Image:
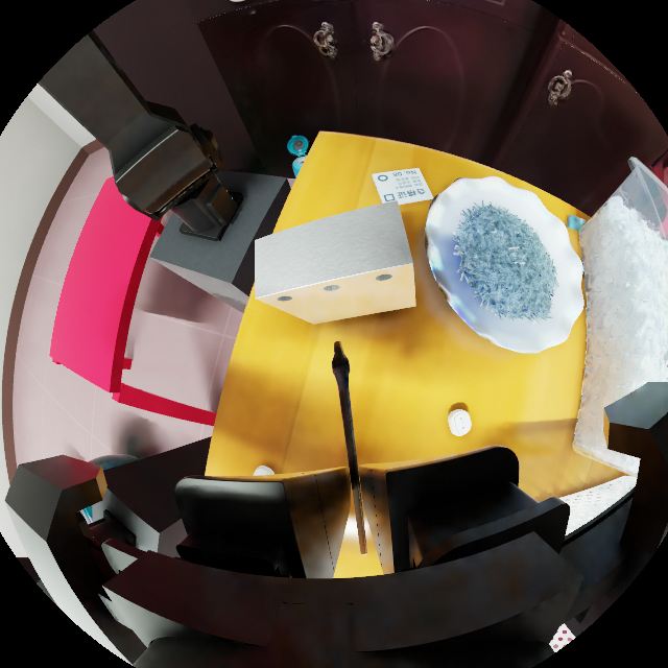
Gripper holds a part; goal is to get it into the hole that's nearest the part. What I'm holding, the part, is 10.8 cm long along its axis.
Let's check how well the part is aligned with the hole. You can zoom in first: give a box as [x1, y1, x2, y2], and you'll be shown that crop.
[230, 260, 390, 420]
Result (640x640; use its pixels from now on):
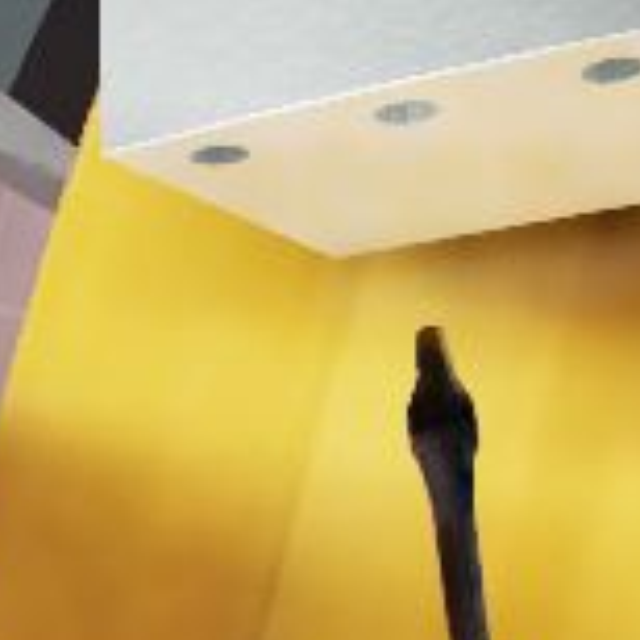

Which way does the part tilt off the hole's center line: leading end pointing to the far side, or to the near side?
Far side

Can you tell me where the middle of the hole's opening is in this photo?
(406, 112)

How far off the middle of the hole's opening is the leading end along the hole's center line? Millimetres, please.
31 mm

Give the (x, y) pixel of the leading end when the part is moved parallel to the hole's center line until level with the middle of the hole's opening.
(404, 107)

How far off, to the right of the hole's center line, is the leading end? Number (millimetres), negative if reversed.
0

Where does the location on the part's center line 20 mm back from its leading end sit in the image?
(448, 475)

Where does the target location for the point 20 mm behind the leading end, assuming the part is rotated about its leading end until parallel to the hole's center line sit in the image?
(447, 483)

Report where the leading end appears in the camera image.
(430, 331)
